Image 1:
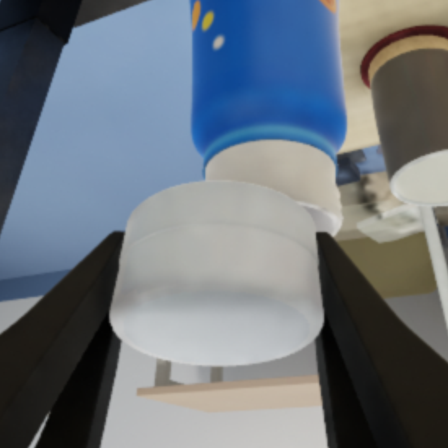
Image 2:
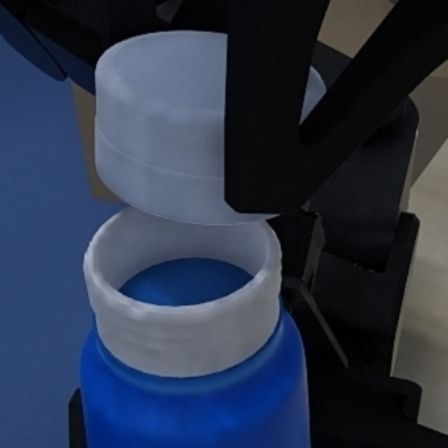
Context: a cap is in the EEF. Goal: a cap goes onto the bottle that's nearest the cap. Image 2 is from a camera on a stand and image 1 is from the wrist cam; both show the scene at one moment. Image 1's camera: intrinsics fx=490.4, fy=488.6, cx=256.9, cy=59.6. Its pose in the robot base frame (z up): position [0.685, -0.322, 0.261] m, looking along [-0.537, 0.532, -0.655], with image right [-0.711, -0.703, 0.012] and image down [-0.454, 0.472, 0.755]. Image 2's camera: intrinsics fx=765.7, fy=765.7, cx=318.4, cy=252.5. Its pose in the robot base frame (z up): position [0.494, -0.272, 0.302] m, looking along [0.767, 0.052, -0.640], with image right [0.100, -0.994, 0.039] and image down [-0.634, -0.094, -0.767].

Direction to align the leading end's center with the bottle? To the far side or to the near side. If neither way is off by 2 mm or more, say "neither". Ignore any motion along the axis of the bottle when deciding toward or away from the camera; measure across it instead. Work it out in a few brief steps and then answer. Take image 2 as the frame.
Image 2: leading end at (207, 168), bottle at (183, 247)
Image 1: leading end at (222, 234), bottle at (272, 229)
Let g be the gap along the axis, d the offset away from image 2's camera, and s the offset to the right in image 2
s ≈ 5.5 mm
In image 2 it looks 14.8 mm out along the axis: 0.77 g + 0.63 d - 0.02 s = 14.8
In image 1 it looks 0.7 mm out along the axis: 0.93 g - 0.19 d - 0.32 s = 0.7
Solving: g = 6.0 mm, d = 16.4 mm
Answer: near side
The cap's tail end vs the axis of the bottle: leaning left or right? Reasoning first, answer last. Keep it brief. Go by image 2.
Leading end at (207, 168)
20 mm back along its center line: (214, 69)
If it were straight, that would be at (200, 72)
The difference has a component of 14.1 px right
At about 5.72 px/mm, that's 14.1 / 5.72 = 2.5 mm
Its tail end leans asin(2.5 / 20) = 7° that way, so its leading end points left
Answer: right
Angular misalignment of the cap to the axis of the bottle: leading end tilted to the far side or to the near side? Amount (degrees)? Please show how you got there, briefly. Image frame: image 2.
If it were straight, the cap would be seen about 57° from end-on
It's seen about 61° from end-on
Its tail end leans 61 - 57 = 4° to the far side, so its leading end points to the near side
Answer: near side, 4 degrees
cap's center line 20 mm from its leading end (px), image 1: (217, 331)
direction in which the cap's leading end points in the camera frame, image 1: [-0.01, -0.65, 0.76]
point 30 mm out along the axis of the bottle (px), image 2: (169, 98)
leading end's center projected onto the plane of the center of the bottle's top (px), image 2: (208, 193)
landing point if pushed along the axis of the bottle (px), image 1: (223, 208)
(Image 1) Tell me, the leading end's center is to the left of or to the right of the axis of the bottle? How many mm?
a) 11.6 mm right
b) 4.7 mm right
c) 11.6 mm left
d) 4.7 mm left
c
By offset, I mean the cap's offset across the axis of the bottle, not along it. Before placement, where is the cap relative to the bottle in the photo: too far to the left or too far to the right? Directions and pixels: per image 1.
It's too far to the left.
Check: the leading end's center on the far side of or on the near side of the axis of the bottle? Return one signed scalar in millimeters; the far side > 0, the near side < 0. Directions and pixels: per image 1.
-12.5
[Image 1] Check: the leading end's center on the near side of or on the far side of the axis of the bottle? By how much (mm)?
near side, 12.5 mm
